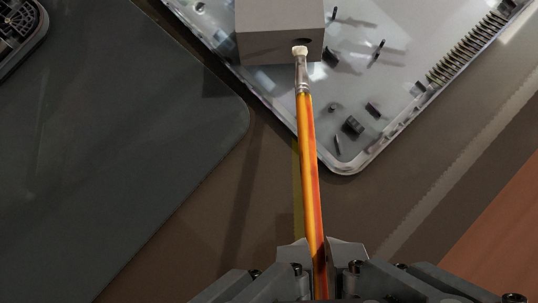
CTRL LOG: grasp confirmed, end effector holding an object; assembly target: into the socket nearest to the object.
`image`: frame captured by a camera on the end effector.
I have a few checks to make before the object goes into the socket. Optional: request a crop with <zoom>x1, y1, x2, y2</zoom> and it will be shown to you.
<zoom>260, 0, 360, 100</zoom>
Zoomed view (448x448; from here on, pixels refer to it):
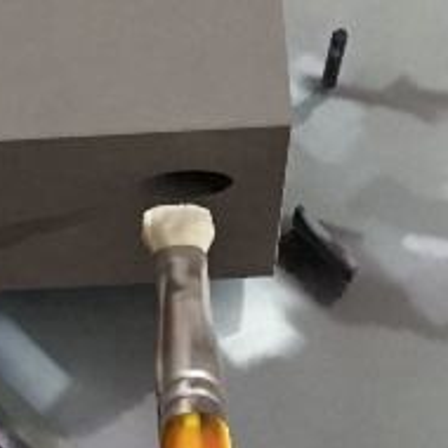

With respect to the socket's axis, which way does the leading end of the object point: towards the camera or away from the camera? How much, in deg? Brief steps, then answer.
If it were straight, the object would be seen about 58° from end-on
It's seen about 40° from end-on
Its back end leans 58 - 40 = 18° towards the camera, so its leading end points away from the camera
So: away, 18 degrees

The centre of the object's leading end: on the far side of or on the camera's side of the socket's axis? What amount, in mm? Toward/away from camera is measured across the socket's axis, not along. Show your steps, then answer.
Leading end at (176, 206), socket at (185, 184)
Gap along the axis ≈ 4.5 mm
Pushed straight in, it lands at (174, 178)
Its miss has a component of 7.1 px towards the camera
Scale that way ≈ 4.02 px/mm
Offset = 7.1 / 4.02 = 1.8 mm
So: camera's side, 1.8 mm

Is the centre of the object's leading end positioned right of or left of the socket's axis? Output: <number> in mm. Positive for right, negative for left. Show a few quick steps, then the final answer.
Leading end at (176, 206), socket at (185, 184)
Gap along the axis ≈ 4.5 mm
Pushed straight in, it lands at (174, 178)
Its miss has a component of 10.9 px left
Scale that way ≈ 7.26 px/mm
Offset = 10.9 / 7.26 = 1.5 mm
So: -1.5
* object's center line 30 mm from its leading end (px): (187, 357)
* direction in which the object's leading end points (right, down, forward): [-0.01, -0.78, 0.63]
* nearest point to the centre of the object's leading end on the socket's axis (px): (187, 212)
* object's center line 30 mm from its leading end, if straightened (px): (190, 401)
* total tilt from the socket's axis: 18 degrees
